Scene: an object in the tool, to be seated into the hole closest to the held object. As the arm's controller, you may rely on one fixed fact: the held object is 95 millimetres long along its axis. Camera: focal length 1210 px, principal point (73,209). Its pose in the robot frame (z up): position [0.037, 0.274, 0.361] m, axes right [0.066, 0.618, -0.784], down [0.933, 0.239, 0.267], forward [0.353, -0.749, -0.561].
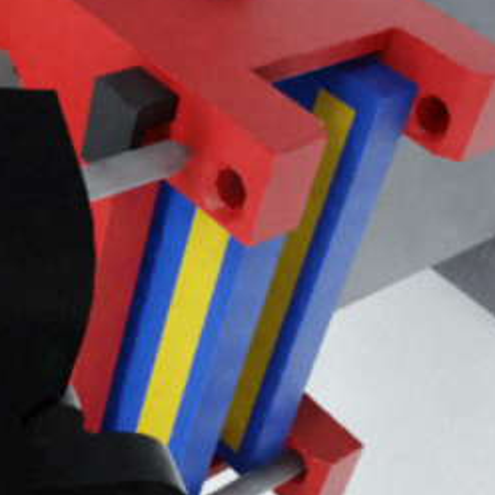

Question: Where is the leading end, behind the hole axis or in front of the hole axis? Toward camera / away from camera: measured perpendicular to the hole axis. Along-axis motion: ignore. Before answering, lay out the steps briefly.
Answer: Leading end at (188,151), hole at (222,191)
Gap along the axis ≈ 1.4 mm
Pushed straight in, it lands at (194,149)
Its miss has a component of 13.3 px away from the viewer
Scale that way ≈ 3.67 px/mm
Offset = 13.3 / 3.67 = 3.6 mm
Answer: Behind
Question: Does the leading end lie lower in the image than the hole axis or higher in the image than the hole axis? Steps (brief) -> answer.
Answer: Leading end at (188,151), hole at (222,191)
Gap along the axis ≈ 1.4 mm
Pushed straight in, it lands at (194,149)
Its miss has a component of 48.9 px toward the top of the picture
Scale that way ≈ 5.6 px/mm
Offset = 48.9 / 5.6 = 8.7 mm
Answer: Higher
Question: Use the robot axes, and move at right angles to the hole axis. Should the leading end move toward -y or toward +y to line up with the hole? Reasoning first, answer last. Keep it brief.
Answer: Move toward the bottom of the picture ≈ 8.7 mm, along [0.90, 0.43, 0.00]
Move away from the viewer ≈ -3.6 mm, along [0.43, -0.90, 0.00]
y: 8.7 × 0.43 + -3.6 × -0.9 = 7.0 mm
Answer: +y
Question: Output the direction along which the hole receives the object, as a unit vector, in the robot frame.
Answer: [0.00, 0.00, -1.00]
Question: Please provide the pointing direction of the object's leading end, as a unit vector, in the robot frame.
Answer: [0.03, -0.06, -1.00]
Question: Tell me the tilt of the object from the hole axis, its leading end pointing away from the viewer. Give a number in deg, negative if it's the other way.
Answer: +4
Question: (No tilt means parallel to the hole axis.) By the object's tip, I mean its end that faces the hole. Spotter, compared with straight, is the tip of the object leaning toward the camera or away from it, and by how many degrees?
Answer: Away from the camera, 4°
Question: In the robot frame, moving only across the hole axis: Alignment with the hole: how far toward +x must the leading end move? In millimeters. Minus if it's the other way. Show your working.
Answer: Move toward the bottom of the picture ≈ 8.7 mm, along [0.90, 0.43, 0.00]
Move away from the viewer ≈ -3.6 mm, along [0.43, -0.90, 0.00]
x: 8.7 × 0.9 + -3.6 × 0.43 = 6.3 mm
Answer: +6.3
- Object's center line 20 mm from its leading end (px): (107,177)
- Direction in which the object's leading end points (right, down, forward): [0.75, -0.25, 0.62]
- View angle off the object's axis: 46 degrees
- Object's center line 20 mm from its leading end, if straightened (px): (102,179)
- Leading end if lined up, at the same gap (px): (217,193)
